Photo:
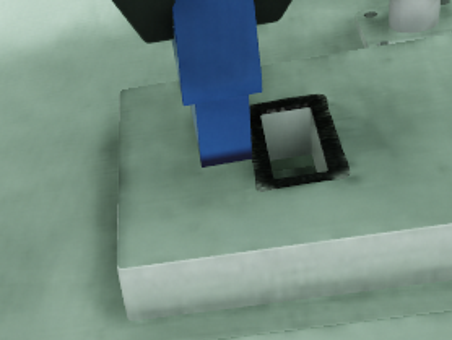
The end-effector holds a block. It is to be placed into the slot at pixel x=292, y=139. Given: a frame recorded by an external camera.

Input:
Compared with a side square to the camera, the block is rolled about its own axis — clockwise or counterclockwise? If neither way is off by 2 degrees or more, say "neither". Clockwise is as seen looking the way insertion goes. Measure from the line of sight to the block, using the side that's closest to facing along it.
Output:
Counterclockwise
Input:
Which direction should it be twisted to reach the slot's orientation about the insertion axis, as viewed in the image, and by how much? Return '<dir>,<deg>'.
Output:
clockwise,3
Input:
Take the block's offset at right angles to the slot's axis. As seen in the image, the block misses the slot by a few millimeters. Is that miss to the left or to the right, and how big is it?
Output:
To the left, 10 mm
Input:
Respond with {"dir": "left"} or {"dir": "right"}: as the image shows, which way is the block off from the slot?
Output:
{"dir": "left"}
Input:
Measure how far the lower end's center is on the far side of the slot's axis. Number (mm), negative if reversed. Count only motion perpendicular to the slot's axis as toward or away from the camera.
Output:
-9
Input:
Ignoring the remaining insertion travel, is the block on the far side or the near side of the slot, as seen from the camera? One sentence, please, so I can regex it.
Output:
It is on the near side.
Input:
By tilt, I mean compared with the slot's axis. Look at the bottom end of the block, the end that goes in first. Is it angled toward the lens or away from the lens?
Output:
away
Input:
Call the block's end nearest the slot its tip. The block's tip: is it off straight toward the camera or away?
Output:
Away, by 6°.
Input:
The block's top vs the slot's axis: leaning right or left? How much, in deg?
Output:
1 degree right
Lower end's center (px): (217, 121)
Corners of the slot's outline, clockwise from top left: (259, 110), (310, 102), (330, 171), (273, 179)
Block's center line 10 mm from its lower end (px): (211, 52)
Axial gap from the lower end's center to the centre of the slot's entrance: 9 mm
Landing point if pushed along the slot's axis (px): (224, 182)
